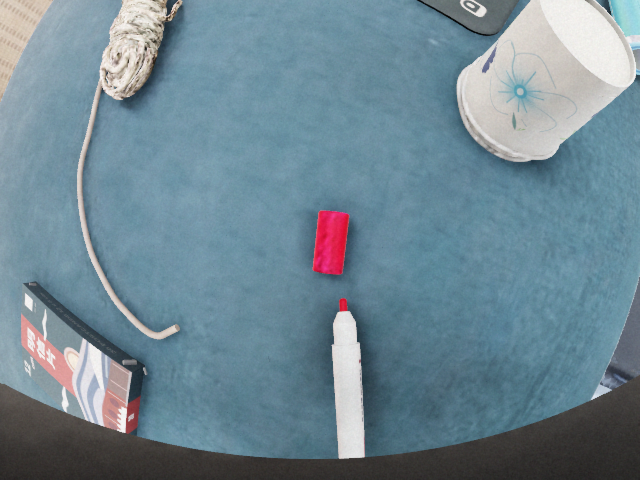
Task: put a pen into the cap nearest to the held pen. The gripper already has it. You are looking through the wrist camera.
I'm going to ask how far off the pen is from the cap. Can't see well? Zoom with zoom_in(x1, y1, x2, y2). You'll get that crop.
zoom_in(290, 250, 410, 370)
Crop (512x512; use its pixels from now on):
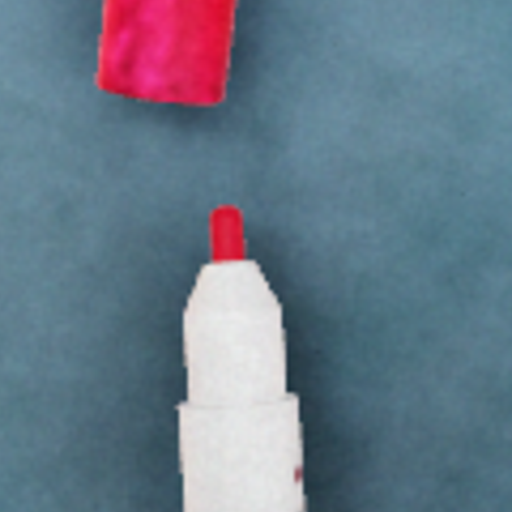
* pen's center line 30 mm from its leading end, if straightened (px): (195, 431)
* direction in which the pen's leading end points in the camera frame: [-0.06, -0.97, 0.25]
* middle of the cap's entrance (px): (160, 93)
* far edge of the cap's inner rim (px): (162, 87)
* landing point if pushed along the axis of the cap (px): (237, 101)
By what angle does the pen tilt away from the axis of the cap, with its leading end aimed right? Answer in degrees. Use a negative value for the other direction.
-11
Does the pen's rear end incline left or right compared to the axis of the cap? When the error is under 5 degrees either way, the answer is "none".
right
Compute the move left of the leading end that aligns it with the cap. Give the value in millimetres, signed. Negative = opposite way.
10
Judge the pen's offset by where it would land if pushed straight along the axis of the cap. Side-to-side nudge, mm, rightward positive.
-10 mm
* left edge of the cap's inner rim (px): (104, 86)
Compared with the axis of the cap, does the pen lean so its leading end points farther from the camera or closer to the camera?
farther
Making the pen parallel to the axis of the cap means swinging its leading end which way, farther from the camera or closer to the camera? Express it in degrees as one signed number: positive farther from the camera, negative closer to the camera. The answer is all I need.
-15
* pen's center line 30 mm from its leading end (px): (240, 447)
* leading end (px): (225, 206)
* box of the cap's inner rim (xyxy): [104, 84, 215, 102]
